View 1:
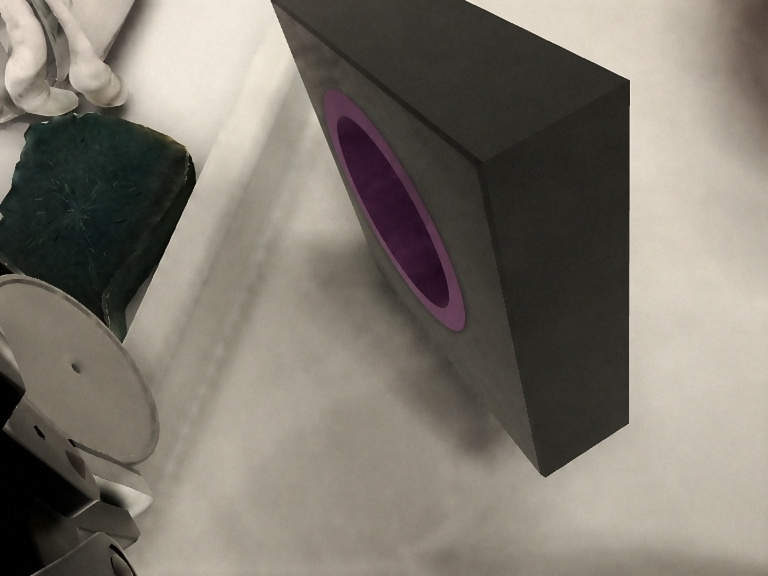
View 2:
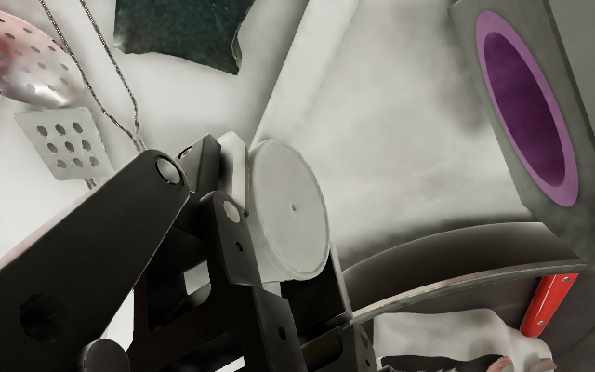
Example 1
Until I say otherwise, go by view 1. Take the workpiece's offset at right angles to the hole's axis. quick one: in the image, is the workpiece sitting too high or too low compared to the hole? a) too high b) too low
a
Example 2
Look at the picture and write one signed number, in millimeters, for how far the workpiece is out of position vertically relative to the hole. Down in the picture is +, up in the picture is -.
-4.1 mm
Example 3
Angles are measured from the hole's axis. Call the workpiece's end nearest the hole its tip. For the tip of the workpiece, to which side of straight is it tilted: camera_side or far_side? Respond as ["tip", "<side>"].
["tip", "camera_side"]
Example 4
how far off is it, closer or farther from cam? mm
closer, 2.7 mm
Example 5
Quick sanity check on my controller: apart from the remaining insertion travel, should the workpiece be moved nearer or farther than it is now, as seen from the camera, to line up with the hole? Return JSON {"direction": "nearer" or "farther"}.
{"direction": "farther"}
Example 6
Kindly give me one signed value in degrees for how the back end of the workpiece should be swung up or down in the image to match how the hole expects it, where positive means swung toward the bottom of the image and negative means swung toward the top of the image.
-7.5°
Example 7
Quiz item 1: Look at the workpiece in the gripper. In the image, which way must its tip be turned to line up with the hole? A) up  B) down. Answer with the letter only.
B
